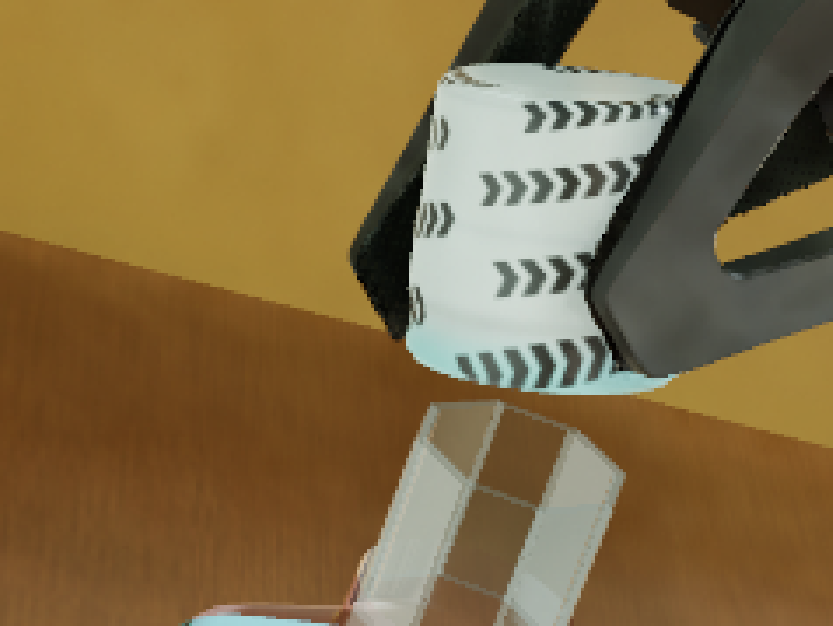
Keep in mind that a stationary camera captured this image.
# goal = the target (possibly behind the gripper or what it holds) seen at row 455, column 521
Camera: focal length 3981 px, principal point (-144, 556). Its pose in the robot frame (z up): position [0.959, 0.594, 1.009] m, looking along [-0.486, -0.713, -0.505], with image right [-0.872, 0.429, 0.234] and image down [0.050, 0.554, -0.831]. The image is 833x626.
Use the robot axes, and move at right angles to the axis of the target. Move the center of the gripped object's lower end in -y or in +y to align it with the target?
+y
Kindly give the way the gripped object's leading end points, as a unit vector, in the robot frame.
[-0.03, 0.31, -0.95]
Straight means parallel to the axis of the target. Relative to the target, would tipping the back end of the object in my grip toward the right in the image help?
Yes
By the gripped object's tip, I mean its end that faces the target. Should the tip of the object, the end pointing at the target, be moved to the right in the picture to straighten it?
No
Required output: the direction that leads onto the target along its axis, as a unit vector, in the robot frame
[0.00, 0.00, -1.00]
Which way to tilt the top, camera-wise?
Toward the camera.
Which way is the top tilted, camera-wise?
Away from the camera.
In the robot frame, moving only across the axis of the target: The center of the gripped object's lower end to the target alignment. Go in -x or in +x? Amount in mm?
1.2 mm +x
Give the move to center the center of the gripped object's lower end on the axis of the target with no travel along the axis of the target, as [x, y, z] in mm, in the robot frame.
[1.2, 3.7, 0.0]
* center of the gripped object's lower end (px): (541, 364)
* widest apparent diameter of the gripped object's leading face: 275 px
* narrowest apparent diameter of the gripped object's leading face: 57 px
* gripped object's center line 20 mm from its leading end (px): (559, 199)
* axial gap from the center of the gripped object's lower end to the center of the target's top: 10.5 mm
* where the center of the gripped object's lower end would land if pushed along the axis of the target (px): (513, 439)
